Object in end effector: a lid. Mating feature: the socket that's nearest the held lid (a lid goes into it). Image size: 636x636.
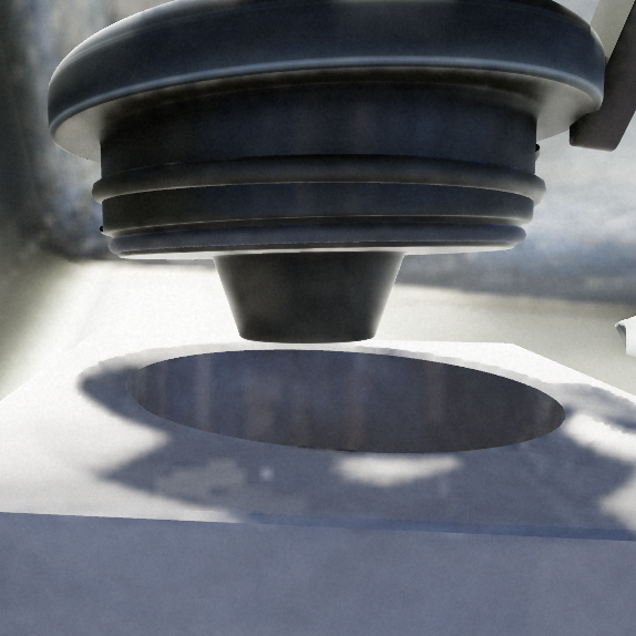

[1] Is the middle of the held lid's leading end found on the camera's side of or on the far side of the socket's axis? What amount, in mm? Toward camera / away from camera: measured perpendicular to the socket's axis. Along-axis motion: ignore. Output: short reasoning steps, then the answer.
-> Leading end at (306, 337), socket at (328, 385)
Gap along the axis ≈ 9.4 mm
Pushed straight in, it lands at (303, 387)
Its miss has a component of 3.1 px towards the camera
Scale that way ≈ 1.19 px/mm
Offset = 3.1 / 1.19 = 2.6 mm
Answer: Camera's side, 2.6 mm
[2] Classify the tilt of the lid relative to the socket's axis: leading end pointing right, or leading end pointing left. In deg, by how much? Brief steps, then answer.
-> Leading end at (306, 337)
30 mm back along its center line: (306, 169)
If it were straight, that would be at (314, 167)
The difference has a component of 7.6 px left
At about 5.76 px/mm, that's 7.6 / 5.76 = 1.3 mm
Its tail end leans asin(1.3 / 30) = 2° that way, so its leading end points right
Answer: Right, 2°
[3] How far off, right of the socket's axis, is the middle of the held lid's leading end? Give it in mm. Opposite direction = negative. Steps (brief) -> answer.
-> Leading end at (306, 337), socket at (328, 385)
Gap along the axis ≈ 9.4 mm
Pushed straight in, it lands at (303, 387)
Its miss has a component of 24.6 px left
Scale that way ≈ 5.47 px/mm
Offset = 24.6 / 5.47 = 4.5 mm
Answer: -4.5
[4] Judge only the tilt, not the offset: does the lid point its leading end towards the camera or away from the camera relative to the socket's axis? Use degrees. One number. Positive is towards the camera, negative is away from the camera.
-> 3
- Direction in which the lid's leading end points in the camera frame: [0.02, 0.99, 0.11]
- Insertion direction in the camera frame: [-0.01, 0.98, 0.18]
